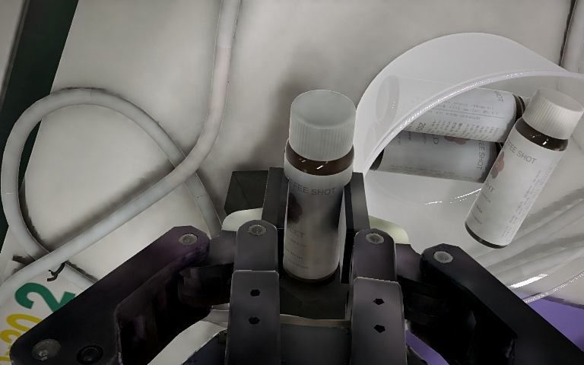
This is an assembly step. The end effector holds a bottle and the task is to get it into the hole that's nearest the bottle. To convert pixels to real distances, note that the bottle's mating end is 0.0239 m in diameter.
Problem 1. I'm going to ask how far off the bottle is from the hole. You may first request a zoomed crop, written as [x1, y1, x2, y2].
[190, 30, 520, 360]
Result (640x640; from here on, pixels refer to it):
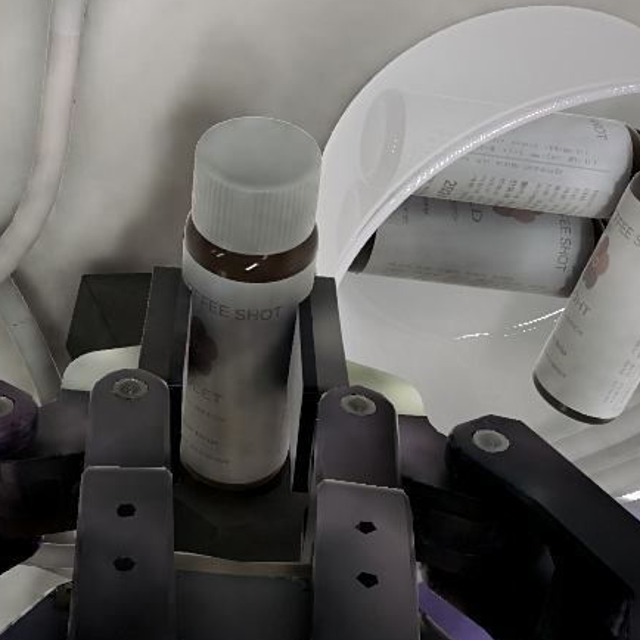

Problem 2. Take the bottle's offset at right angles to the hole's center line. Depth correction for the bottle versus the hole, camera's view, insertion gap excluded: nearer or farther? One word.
farther

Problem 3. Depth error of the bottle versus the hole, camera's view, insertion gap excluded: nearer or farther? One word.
nearer

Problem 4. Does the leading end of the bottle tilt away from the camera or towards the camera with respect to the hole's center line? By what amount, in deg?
away, 12 degrees

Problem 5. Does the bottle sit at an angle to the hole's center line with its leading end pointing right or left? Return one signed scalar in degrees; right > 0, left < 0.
9

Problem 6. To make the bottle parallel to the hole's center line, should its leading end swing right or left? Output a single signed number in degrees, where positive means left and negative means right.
9
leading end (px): (231, 449)
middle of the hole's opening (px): (228, 449)
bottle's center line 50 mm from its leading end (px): (248, 275)
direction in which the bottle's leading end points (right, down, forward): [-0.04, 0.73, 0.69]
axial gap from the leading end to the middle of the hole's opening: 4 mm
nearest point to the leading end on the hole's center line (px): (233, 436)
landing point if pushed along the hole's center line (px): (226, 462)
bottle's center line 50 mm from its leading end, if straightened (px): (302, 257)
